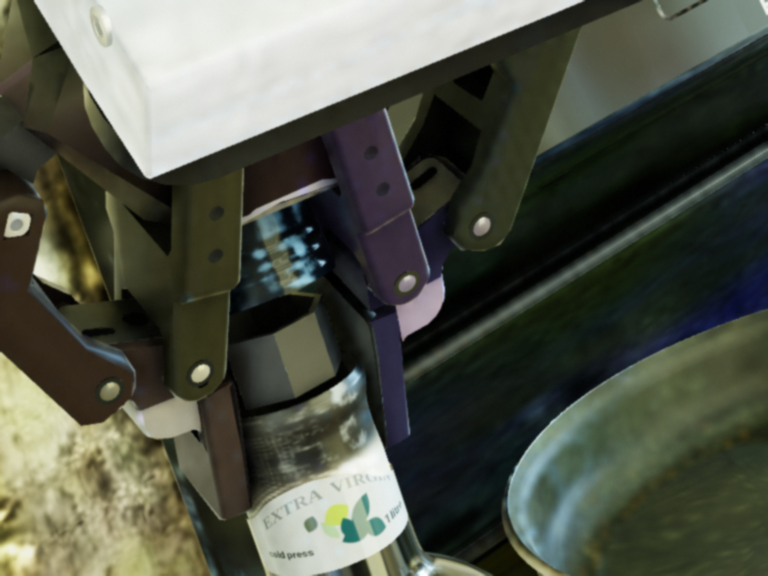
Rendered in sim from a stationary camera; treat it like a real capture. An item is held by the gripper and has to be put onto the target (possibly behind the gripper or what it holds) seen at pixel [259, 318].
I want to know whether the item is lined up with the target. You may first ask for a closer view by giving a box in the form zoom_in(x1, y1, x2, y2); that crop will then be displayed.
zoom_in(130, 150, 430, 450)
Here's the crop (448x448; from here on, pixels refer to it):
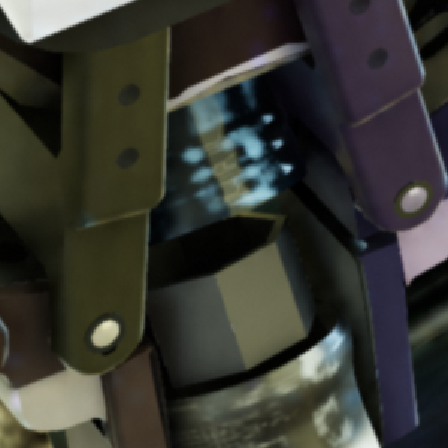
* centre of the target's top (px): [193, 251]
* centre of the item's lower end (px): [195, 215]
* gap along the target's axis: 5.3 mm
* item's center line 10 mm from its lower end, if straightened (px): [172, 147]
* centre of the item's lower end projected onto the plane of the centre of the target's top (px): [208, 252]
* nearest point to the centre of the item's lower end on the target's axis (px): [180, 215]
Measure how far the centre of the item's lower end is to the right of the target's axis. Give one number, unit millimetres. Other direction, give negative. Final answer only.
1.9
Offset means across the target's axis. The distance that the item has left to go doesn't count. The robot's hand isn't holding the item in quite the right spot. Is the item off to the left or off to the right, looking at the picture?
It's off to the right.
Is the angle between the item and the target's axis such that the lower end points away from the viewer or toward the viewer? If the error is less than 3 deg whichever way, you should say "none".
toward
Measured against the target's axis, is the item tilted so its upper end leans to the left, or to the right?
left
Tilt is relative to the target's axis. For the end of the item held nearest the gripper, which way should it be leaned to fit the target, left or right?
right
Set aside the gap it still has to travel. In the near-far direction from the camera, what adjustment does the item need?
Move it farther from the camera.
